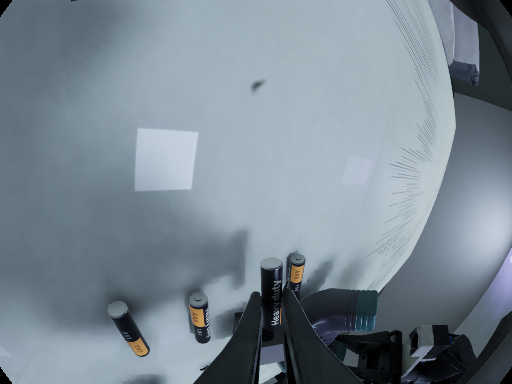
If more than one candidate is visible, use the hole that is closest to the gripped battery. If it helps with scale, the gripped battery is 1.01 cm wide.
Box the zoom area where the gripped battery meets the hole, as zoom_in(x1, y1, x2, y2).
zoom_in(210, 264, 330, 384)
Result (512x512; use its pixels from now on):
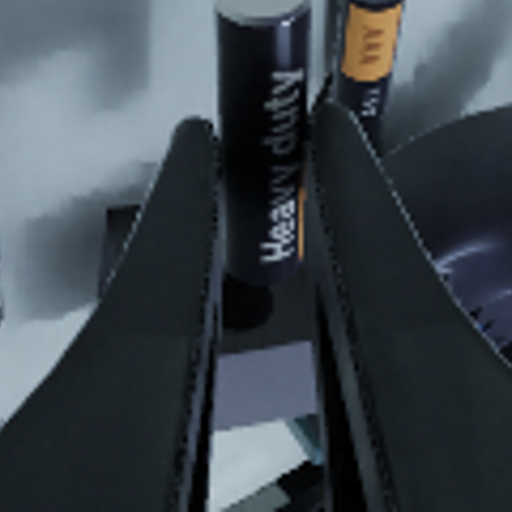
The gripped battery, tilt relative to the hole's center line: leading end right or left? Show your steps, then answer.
Leading end at (262, 264)
30 mm back along its center line: (263, 97)
If it were straight, that would be at (310, 120)
The difference has a component of 52.5 px left
At about 9.1 px/mm, that's 52.5 / 9.1 = 5.8 mm
Its back end leans asin(5.8 / 30) = 11° that way, so its leading end points right
So: Right
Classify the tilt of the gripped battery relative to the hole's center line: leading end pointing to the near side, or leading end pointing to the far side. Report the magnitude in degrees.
Near side, 4 degrees
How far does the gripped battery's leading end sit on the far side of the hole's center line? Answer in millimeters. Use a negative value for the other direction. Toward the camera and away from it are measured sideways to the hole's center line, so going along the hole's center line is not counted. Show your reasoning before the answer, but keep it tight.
Leading end at (262, 264), hole at (238, 301)
Gap along the axis ≈ 19.4 mm
Pushed straight in, it lands at (238, 330)
Its miss has a component of 28.1 px to the near side
Scale that way ≈ 5.55 px/mm
Offset = 28.1 / 5.55 = 5.1 mm
So: -5.1
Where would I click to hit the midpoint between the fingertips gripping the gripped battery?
(262, 143)
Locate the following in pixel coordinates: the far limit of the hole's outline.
(248, 274)
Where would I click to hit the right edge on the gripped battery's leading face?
(299, 270)
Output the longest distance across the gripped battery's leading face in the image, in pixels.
76 px
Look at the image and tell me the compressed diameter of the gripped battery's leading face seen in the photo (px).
55 px
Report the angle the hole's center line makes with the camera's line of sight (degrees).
31 degrees
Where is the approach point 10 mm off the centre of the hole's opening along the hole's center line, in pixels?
(250, 268)
